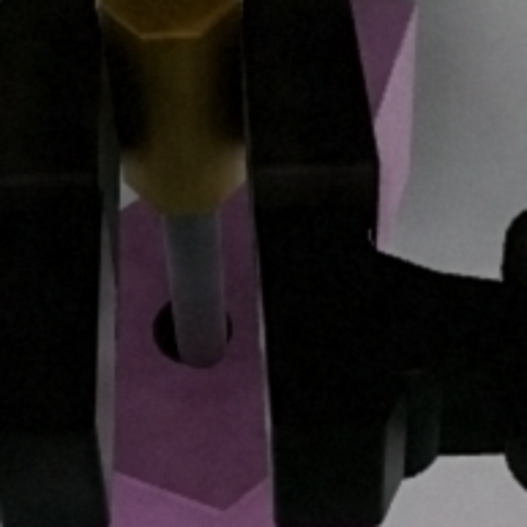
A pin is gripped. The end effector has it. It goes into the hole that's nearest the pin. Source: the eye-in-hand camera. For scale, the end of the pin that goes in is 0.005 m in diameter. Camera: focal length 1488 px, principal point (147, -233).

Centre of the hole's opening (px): (192, 328)
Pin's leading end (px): (202, 349)
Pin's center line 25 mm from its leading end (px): (192, 237)
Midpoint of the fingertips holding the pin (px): (175, 29)
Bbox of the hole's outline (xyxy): [158, 299, 226, 359]
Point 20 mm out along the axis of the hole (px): (181, 203)
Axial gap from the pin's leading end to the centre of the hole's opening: 1.5 mm
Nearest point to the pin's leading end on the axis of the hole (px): (191, 320)
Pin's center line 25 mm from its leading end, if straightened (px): (189, 187)
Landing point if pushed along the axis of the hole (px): (203, 358)
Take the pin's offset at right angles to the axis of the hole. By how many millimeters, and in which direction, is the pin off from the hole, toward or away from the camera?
3.5 mm toward the camera
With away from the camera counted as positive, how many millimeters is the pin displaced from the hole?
-3.5 mm
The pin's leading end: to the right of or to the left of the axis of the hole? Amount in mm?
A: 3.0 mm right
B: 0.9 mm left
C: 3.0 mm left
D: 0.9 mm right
D
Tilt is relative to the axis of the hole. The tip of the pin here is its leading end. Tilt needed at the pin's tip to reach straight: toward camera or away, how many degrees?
Toward, 12°
